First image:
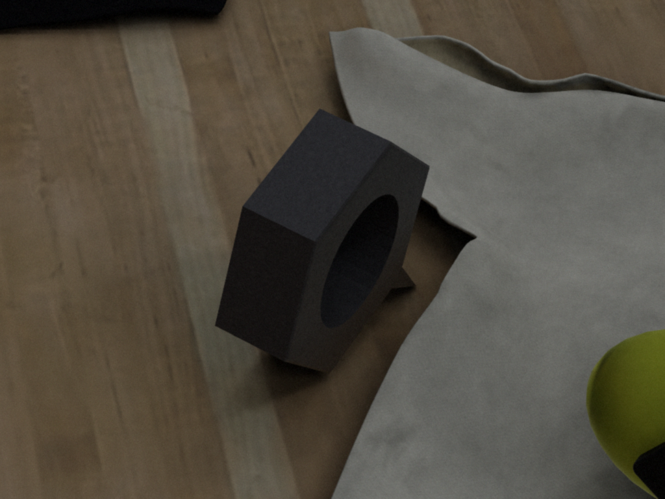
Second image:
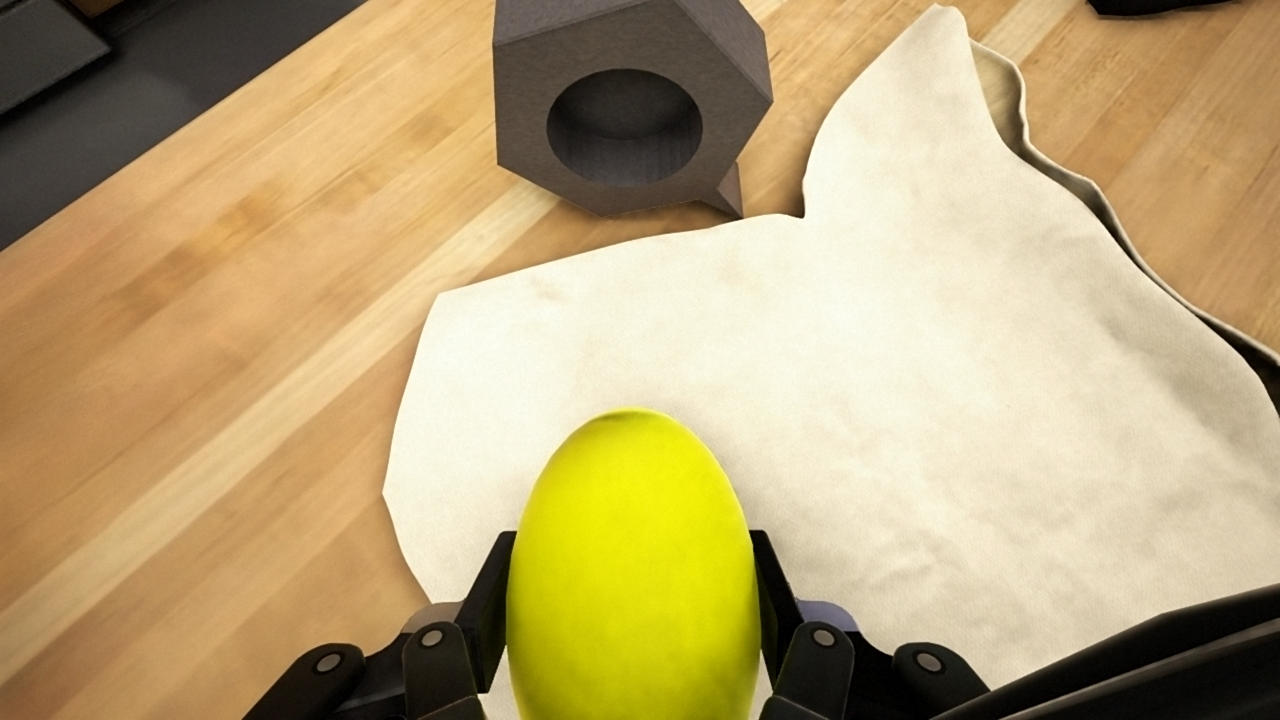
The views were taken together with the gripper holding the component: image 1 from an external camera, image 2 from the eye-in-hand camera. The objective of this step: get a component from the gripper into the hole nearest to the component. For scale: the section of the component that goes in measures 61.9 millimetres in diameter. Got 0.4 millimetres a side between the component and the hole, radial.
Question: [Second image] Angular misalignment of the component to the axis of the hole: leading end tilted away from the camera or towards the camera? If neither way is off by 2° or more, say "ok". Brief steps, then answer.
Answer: Leading end at (630, 409)
50 mm back along its center line: (633, 573)
If it were straight, that would be at (633, 571)
The difference has a component of 2.0 px towards the camera
At about 0.46 px/mm, that's 2.0 / 0.46 = 4.3 mm
Its back end leans asin(4.3 / 50) = 5° that way, so its leading end points away from the camera
=> away

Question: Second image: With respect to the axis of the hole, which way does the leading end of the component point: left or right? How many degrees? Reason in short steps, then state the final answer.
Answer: Leading end at (630, 409)
50 mm back along its center line: (633, 573)
If it were straight, that would be at (633, 571)
The difference has a component of 0.1 px right
At about 3.33 px/mm, that's 0.1 / 3.33 = 0.0 mm
Its back end leans asin(0.0 / 50) = 0° that way
=> 0°

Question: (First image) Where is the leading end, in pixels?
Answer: (592, 375)

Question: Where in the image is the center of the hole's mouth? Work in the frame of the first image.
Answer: (360, 261)

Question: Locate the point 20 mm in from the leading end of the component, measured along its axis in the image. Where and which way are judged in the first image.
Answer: (636, 393)

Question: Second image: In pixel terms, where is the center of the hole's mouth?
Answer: (625, 136)

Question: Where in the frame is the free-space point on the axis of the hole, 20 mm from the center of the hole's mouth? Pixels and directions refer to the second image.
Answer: (625, 178)

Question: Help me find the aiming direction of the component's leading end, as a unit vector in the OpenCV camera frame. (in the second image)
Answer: [-0.03, -0.93, 0.37]

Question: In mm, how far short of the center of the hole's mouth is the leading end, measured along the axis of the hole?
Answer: 112.2 mm

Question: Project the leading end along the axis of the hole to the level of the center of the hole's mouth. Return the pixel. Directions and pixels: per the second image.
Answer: (625, 137)

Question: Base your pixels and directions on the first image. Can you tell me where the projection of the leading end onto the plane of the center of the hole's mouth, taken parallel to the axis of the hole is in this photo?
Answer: (360, 261)

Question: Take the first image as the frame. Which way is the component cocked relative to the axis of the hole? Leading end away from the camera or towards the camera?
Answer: away

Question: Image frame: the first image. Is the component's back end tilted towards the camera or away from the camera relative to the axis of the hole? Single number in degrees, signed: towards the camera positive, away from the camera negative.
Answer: 3
